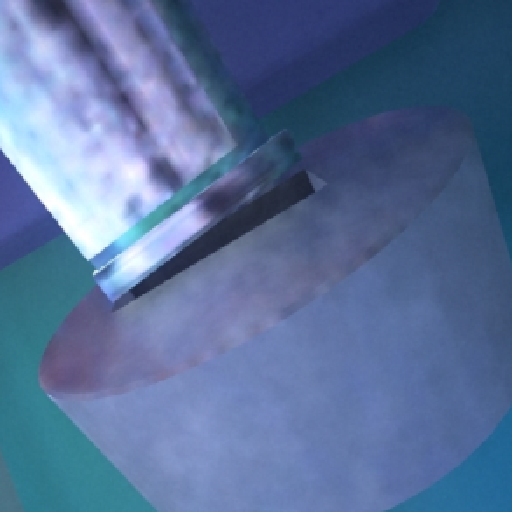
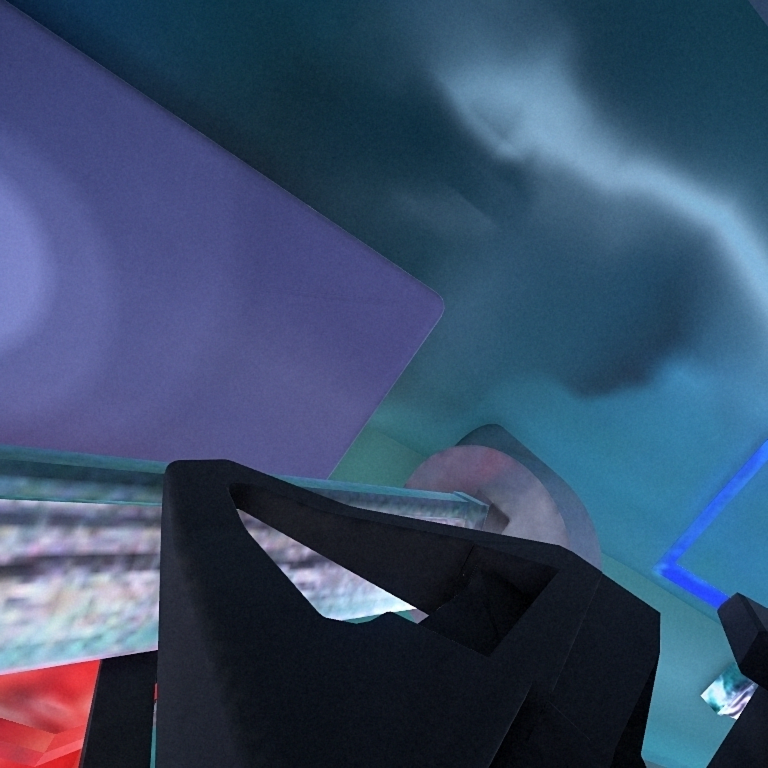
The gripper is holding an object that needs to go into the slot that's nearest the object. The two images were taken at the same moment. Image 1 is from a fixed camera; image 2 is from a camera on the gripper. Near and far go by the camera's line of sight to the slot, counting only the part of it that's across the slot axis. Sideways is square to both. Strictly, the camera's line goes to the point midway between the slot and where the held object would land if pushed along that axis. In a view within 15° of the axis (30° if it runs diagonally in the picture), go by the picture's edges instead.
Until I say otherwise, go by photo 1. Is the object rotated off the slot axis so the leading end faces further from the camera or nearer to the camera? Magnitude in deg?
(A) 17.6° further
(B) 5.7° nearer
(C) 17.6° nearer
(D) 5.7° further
B
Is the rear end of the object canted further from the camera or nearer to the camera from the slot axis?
further
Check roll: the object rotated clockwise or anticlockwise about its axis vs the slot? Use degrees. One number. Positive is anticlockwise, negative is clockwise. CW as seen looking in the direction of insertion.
18.4
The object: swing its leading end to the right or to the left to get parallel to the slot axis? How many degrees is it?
left, 2.1°
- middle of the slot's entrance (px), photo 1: (206, 242)
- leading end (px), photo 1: (197, 232)
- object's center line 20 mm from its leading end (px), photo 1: (131, 134)
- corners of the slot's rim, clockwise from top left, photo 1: (123, 281), (304, 168), (328, 184), (109, 315)
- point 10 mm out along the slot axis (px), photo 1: (177, 195)
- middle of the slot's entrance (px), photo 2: (464, 546)
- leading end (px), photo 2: (462, 548)
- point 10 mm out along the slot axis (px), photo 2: (450, 547)
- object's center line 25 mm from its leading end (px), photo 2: (416, 549)
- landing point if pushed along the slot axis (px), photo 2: (465, 548)
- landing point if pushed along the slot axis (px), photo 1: (204, 244)
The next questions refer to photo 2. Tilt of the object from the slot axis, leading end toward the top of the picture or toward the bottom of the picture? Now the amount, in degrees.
down, 2.1°
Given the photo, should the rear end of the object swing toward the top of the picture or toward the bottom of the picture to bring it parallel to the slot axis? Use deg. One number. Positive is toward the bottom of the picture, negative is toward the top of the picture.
2.1
